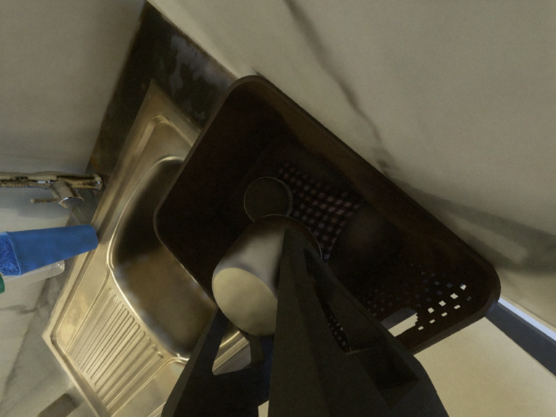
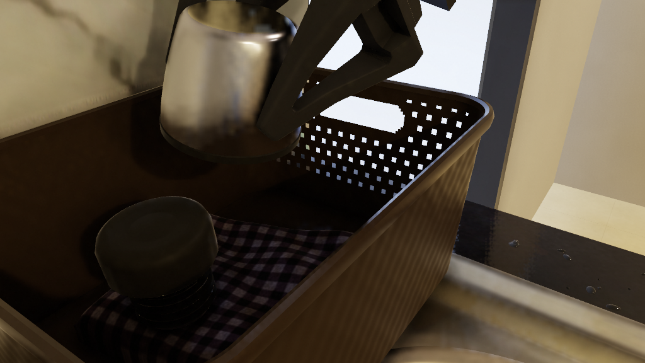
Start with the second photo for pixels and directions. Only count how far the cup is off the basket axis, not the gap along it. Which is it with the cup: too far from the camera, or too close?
Too far from the camera, 2.8 mm.
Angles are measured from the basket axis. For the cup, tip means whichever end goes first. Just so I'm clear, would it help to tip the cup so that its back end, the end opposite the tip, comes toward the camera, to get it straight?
No
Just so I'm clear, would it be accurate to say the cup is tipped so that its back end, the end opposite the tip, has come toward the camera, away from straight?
Yes
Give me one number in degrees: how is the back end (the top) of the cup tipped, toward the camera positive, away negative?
+7°
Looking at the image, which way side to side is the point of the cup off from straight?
Left
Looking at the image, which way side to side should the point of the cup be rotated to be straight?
Right
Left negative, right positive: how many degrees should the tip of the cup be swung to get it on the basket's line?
8°
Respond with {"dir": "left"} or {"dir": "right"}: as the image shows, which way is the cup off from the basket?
{"dir": "right"}
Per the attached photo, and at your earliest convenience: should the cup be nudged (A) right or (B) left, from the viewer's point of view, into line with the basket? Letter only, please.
B
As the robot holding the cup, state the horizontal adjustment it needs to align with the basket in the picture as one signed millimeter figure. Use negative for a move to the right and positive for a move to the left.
+1.0 mm
